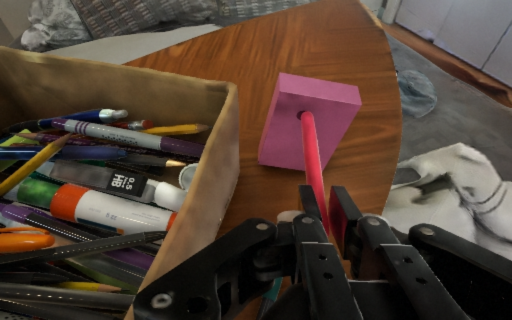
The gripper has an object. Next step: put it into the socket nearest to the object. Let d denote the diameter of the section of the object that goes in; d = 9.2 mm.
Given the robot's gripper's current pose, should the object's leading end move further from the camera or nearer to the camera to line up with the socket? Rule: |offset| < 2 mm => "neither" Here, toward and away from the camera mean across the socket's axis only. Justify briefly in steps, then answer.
Leading end at [306, 114], socket at [303, 115]
Gap along the axis ≈ 9.5 mm
Pushed straight in, it lands at [306, 105]
Its miss has a component of 9.4 px nearer to the camera
Scale that way ≈ 0.98 px/mm
Offset = 9.4 / 0.98 = 9.6 mm
=> Further
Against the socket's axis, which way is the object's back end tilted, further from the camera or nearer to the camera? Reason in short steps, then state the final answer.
Leading end at [306, 114]
50 mm back along its center line: [312, 166]
If it were straight, that would be at [311, 170]
The difference has a component of 3.5 px nearer to the camera
At about 0.97 px/mm, that's 3.5 / 0.97 = 3.6 mm
Its back end leans asin(3.6 / 50) = 4° that way, so its leading end points further from the camera
=> Nearer
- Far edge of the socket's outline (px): [303, 120]
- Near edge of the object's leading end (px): [306, 110]
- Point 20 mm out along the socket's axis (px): [304, 134]
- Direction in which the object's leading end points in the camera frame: [0.04, -0.73, 0.68]
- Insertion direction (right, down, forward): [0.05, -0.78, 0.62]
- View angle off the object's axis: 39 deg
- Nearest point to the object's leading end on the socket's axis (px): [303, 124]
